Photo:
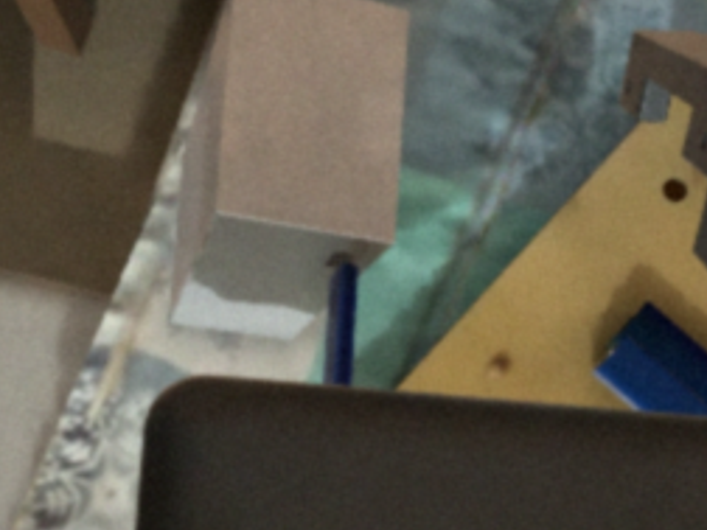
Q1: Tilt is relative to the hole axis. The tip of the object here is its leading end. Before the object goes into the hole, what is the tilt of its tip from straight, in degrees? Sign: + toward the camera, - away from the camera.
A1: -9°
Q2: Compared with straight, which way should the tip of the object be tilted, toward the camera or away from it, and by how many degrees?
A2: Toward the camera, 9°
